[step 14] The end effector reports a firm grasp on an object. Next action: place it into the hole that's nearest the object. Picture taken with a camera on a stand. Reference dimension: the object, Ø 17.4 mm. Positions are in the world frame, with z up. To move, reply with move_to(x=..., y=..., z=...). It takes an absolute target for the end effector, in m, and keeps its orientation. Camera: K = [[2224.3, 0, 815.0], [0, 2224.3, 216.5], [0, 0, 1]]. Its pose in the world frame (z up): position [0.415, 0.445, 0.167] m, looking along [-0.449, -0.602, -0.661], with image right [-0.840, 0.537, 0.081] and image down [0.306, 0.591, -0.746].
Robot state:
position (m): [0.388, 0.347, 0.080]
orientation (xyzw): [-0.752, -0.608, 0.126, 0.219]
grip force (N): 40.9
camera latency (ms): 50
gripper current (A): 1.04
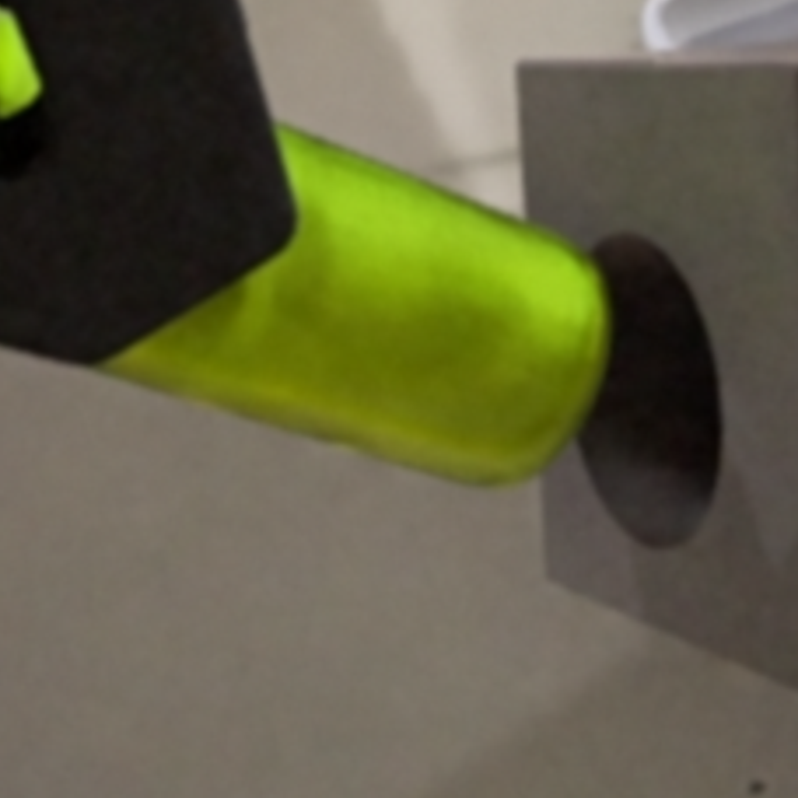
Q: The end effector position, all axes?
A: [0.388, 0.347, 0.080]
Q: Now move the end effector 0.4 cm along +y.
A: move_to(x=0.388, y=0.351, z=0.080)
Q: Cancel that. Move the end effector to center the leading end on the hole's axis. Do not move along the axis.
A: move_to(x=0.389, y=0.348, z=0.078)
